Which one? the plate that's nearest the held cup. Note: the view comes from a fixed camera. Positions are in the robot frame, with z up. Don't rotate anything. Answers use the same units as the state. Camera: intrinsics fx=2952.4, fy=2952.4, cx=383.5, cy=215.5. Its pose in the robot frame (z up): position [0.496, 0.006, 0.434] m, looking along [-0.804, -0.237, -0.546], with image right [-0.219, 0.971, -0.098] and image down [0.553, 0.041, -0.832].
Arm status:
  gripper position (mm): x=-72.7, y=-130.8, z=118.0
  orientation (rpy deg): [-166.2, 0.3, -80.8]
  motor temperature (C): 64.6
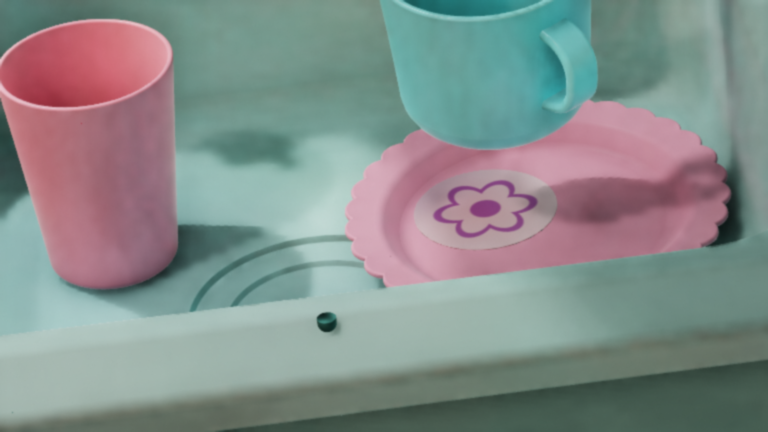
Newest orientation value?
[-166.2, 0.3, -80.8]

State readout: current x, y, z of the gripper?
x=-72.7, y=-130.8, z=118.0

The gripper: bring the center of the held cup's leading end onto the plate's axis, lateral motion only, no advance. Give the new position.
x=-70.0, y=-124.9, z=118.0
